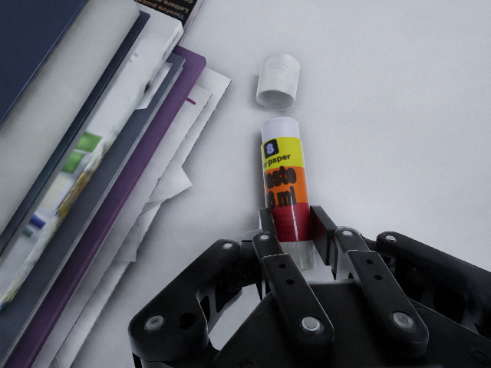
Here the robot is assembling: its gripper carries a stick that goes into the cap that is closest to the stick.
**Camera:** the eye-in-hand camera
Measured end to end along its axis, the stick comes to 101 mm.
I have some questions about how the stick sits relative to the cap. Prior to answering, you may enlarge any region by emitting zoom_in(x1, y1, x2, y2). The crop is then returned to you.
zoom_in(190, 60, 430, 300)
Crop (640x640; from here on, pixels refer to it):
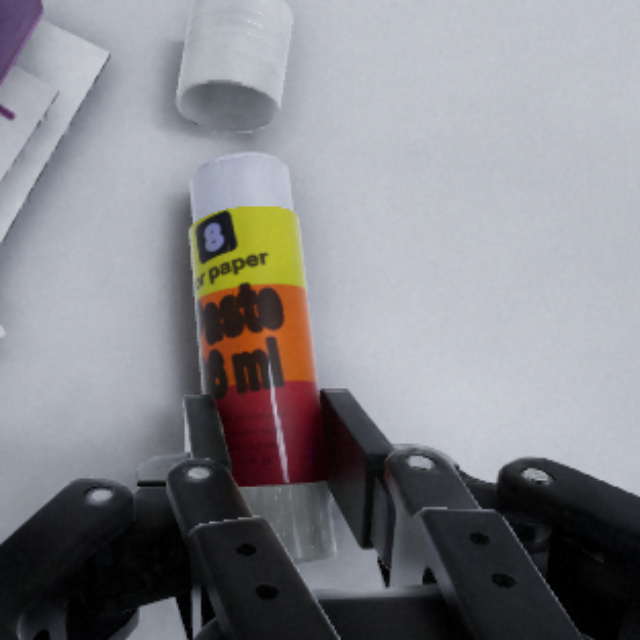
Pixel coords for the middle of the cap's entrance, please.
(226, 108)
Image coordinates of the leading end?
(238, 171)
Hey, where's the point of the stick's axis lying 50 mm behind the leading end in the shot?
(255, 350)
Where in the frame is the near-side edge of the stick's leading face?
(241, 150)
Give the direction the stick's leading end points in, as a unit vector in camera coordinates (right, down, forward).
[-0.06, -0.98, 0.20]
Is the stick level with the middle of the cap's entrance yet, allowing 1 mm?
no
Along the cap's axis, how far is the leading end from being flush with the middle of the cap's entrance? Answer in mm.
18 mm
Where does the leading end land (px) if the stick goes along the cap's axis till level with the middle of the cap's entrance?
(247, 111)
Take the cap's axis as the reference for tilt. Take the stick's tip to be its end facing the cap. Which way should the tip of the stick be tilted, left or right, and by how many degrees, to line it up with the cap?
Right, 13 degrees
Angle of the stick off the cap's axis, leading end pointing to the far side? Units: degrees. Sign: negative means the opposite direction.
1
